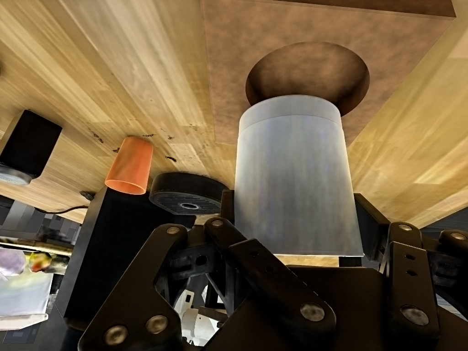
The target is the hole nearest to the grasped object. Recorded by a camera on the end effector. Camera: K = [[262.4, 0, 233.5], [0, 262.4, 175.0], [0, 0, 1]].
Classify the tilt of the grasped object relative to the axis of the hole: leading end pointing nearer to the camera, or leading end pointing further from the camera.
Nearer
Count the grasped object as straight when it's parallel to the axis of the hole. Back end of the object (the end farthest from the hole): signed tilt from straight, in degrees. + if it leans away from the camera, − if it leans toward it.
7.5°
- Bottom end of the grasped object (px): [287, 121]
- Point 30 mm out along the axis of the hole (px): [302, 136]
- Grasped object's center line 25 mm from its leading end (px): [289, 157]
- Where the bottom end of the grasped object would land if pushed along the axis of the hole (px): [288, 115]
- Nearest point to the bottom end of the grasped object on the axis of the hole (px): [303, 99]
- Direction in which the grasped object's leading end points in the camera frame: [0.02, -0.96, 0.29]
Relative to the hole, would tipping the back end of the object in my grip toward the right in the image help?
No
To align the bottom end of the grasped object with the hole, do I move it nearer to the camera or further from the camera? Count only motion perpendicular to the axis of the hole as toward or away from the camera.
Nearer
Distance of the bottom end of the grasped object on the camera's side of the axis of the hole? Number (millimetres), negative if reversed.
-21.8
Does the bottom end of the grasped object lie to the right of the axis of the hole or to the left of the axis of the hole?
Left
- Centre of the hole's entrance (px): [303, 92]
